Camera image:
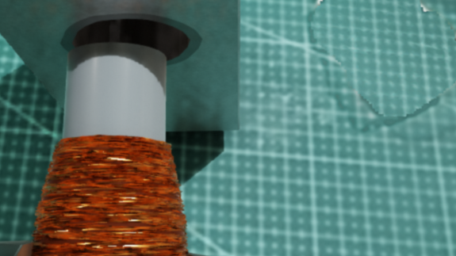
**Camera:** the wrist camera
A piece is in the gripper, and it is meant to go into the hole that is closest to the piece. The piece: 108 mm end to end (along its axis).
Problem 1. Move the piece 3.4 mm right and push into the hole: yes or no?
No. Swing the piece's back end 5.2° to the near side, pivoting on its leading end. Then make that move, and push it straight in.

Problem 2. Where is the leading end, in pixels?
(117, 57)

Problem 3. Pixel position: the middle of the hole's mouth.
(130, 43)

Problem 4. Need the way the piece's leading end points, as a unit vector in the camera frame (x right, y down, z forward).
[0.03, -0.94, 0.33]

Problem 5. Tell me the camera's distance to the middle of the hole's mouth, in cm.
16.1 cm

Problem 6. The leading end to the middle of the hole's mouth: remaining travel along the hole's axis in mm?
4.1 mm

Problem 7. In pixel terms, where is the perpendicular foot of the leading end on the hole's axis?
(130, 58)

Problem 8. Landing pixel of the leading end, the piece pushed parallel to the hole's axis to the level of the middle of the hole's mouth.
(117, 42)
